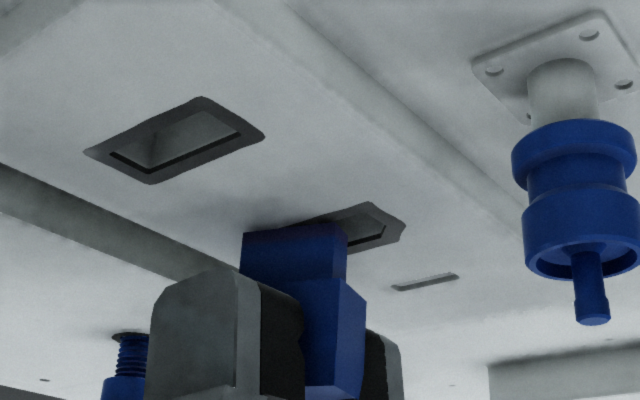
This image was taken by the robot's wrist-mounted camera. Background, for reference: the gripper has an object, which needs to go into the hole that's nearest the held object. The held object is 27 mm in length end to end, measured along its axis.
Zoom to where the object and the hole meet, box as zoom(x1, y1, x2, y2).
zoom(170, 120, 440, 390)
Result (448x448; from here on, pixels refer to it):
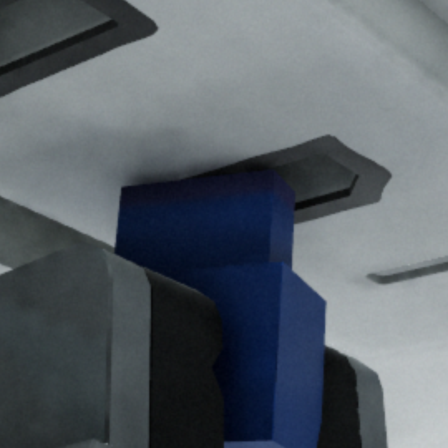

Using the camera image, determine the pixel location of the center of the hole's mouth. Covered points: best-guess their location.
[277, 191]

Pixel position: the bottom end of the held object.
[211, 192]

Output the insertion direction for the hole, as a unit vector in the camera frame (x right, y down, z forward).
[0.03, -0.89, 0.45]

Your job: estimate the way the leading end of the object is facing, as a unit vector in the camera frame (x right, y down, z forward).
[0.06, -0.90, 0.43]

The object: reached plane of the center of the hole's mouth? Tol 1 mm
yes

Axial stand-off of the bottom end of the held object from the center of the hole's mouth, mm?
0.6 mm

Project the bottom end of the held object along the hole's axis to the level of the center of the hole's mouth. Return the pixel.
[211, 187]

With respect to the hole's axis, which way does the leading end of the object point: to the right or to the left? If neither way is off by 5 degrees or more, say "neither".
neither

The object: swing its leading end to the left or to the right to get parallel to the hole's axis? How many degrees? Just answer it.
1 degree left

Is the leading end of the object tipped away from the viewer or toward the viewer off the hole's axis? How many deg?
2 degrees toward

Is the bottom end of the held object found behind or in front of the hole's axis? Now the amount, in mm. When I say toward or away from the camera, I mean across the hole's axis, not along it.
0.4 mm in front

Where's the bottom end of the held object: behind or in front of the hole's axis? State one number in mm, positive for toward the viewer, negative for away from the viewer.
0.4
